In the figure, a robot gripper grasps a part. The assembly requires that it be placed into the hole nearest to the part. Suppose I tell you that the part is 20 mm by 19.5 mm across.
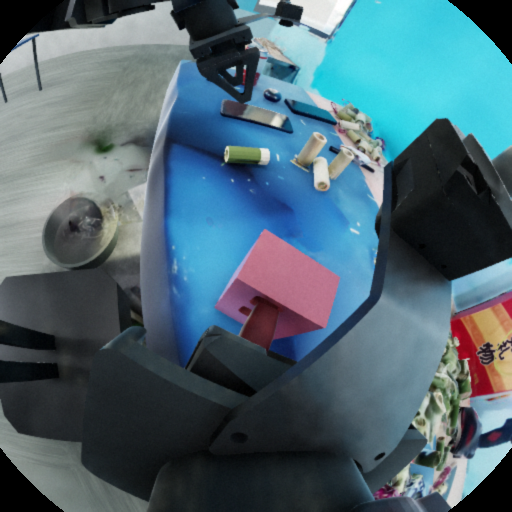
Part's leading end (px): [266, 309]
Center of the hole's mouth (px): [265, 306]
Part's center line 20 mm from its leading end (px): [256, 335]
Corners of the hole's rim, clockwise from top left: [247, 302], [257, 294], [285, 310], [272, 316]
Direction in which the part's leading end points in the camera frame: [0.37, -0.77, 0.53]
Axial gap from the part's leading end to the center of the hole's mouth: 3.0 mm
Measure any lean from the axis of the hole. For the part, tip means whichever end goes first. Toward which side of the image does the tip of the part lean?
Left
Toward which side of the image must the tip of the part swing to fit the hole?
Right
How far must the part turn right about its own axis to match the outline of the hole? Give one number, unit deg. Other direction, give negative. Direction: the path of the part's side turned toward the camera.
4
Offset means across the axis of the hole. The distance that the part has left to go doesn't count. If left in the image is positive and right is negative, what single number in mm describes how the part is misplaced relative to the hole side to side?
-1.7 mm
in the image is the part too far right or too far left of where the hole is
too far right
